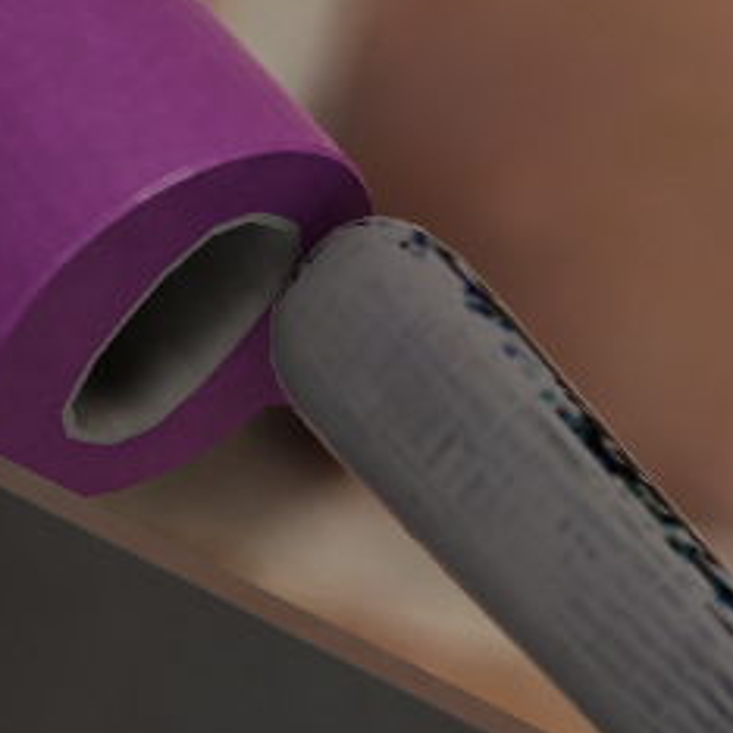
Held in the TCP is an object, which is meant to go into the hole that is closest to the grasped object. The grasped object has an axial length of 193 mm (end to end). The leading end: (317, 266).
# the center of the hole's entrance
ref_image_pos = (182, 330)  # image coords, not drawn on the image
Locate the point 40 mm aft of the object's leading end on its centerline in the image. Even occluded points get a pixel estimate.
(691, 684)
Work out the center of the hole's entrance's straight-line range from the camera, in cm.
19.5 cm
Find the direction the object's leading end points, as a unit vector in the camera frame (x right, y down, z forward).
[-0.64, -0.67, 0.39]
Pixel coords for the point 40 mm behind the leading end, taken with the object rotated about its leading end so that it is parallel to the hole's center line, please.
(689, 688)
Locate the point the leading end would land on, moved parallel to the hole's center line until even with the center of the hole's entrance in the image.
(302, 249)
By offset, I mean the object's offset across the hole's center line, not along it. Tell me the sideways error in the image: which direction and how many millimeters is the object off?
Right, 10 mm
